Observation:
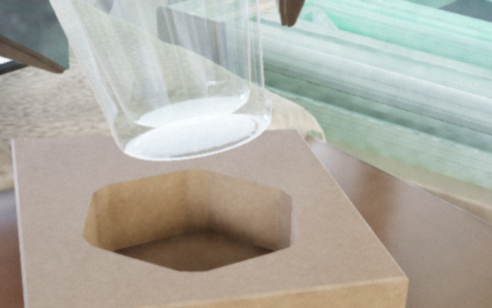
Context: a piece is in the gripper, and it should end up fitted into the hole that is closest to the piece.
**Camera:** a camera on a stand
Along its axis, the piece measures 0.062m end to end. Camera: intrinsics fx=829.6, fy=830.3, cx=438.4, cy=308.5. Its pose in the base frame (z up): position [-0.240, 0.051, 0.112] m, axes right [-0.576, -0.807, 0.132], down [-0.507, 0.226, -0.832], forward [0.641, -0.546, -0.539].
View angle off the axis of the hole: 62°
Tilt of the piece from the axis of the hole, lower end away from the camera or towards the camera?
Towards
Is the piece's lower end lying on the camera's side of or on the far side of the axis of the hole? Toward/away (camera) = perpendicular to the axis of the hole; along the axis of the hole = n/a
Far side
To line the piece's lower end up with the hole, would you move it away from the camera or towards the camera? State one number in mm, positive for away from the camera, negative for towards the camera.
-30.7
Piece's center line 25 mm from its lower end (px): (169, 26)
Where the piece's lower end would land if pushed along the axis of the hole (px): (198, 155)
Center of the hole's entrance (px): (194, 215)
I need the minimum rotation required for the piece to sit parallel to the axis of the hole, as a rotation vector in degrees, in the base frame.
[10, -10, 0]
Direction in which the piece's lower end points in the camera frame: [0.10, 0.86, 0.51]
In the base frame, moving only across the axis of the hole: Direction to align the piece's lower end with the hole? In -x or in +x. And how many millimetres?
-x, 28.2 mm
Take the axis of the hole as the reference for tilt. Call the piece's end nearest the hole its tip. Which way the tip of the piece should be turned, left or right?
It should be turned to the left.
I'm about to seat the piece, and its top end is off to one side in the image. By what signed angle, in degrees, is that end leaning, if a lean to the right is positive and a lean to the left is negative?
-12°
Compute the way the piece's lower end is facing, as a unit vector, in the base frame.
[-0.16, -0.16, -0.97]
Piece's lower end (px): (197, 135)
